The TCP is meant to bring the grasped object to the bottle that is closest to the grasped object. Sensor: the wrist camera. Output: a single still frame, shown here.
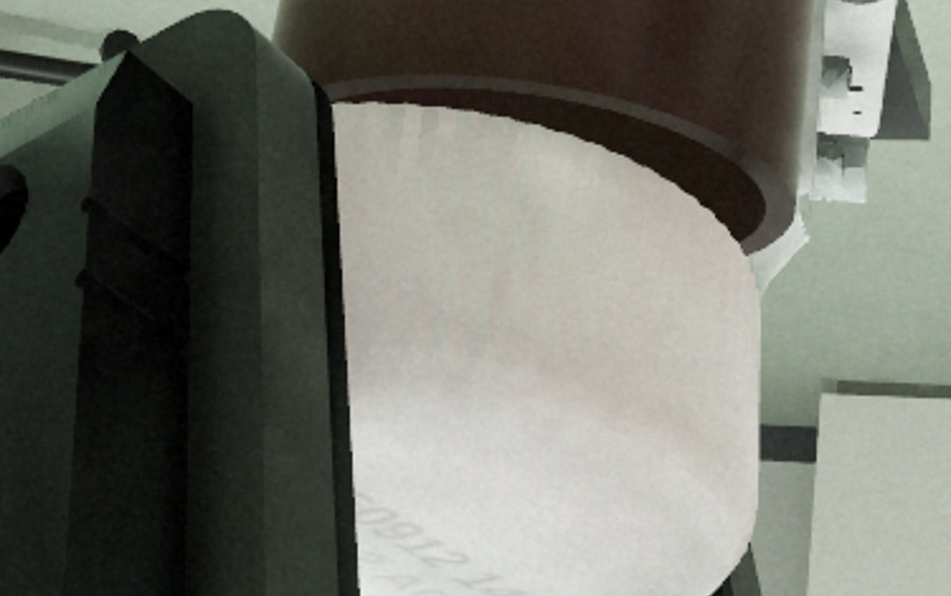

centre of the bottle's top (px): (518, 187)
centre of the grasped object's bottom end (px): (420, 292)
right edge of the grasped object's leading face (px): (753, 330)
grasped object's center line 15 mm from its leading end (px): (393, 523)
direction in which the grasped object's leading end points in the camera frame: [0.09, -0.79, 0.60]
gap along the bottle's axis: 7.5 mm
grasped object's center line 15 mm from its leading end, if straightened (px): (380, 537)
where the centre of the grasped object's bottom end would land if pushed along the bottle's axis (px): (438, 179)
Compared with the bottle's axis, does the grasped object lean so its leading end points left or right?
left
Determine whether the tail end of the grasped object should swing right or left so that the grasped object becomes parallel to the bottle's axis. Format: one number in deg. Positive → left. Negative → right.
3
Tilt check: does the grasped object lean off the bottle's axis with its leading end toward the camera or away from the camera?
away
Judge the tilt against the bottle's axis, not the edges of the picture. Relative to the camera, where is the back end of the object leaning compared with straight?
Toward the camera
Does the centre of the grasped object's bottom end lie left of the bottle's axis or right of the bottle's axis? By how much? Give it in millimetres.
left, 5.1 mm
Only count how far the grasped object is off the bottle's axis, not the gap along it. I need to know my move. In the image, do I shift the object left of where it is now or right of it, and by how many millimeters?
Right of it, 5.1 mm
